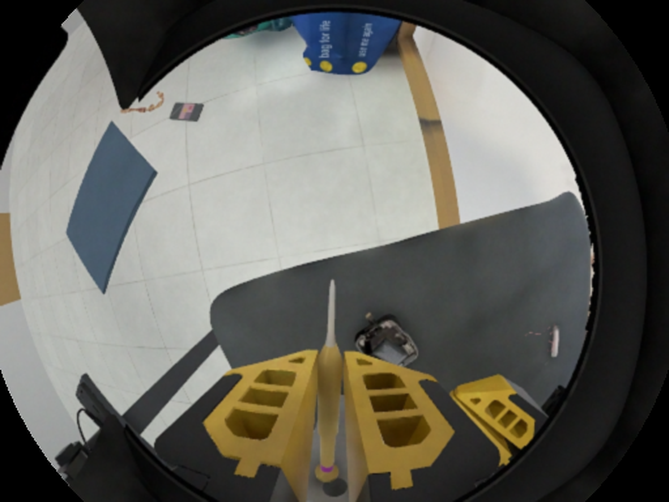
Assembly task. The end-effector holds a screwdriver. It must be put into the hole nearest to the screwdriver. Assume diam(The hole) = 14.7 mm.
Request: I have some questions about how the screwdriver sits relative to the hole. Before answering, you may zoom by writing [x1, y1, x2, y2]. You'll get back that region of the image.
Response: [240, 362, 380, 502]
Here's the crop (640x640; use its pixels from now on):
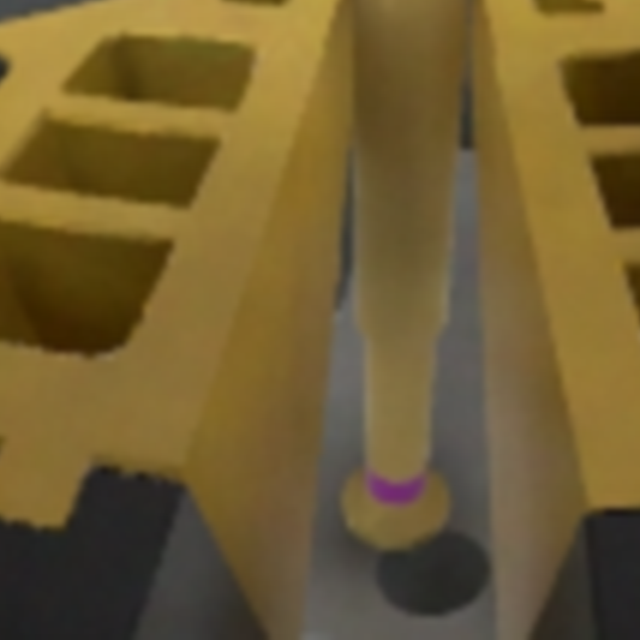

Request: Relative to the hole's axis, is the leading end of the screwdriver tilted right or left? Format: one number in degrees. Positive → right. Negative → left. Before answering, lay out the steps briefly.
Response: Leading end at x=395, y=510
50 mm back along its center line: x=401, y=310
If it were straight, that would be at x=321, y=289
The difference has a component of 69.3 px right
At about 9.41 px/mm, that's 69.3 / 9.41 = 7.4 mm
Its back end leans asin(7.4 / 50) = 9° that way, so its leading end points left
Answer: -9

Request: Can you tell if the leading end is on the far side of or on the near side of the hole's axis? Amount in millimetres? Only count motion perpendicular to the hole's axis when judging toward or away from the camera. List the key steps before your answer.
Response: Leading end at x=395, y=510, hole at x=432, y=571
Gap along the axis ≈ 3.4 mm
Pushed straight in, it lands at x=399, y=521
Its miss has a component of 56.9 px to the far side
Scale that way ≈ 5.78 px/mm
Offset = 56.9 / 5.78 = 9.8 mm
Answer: 9.8 mm to the far side

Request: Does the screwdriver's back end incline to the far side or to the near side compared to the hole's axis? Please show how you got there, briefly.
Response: Leading end at x=395, y=510
50 mm back along its center line: x=401, y=310
If it were straight, that would be at x=321, y=289
The difference has a component of 35.6 px to the near side
At about 6.46 px/mm, that's 35.6 / 6.46 = 5.5 mm
Its back end leans asin(5.5 / 50) = 6° that way, so its leading end points to the far side
Answer: Near side

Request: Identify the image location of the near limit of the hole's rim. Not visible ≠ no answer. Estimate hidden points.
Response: x=448, y=614

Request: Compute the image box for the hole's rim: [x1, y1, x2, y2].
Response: [375, 528, 490, 616]

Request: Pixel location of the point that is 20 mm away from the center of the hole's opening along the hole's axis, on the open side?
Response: x=408, y=503

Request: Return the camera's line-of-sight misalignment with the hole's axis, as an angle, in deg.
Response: 29

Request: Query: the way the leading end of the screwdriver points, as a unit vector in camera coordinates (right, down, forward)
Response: [-0.03, 0.98, 0.19]
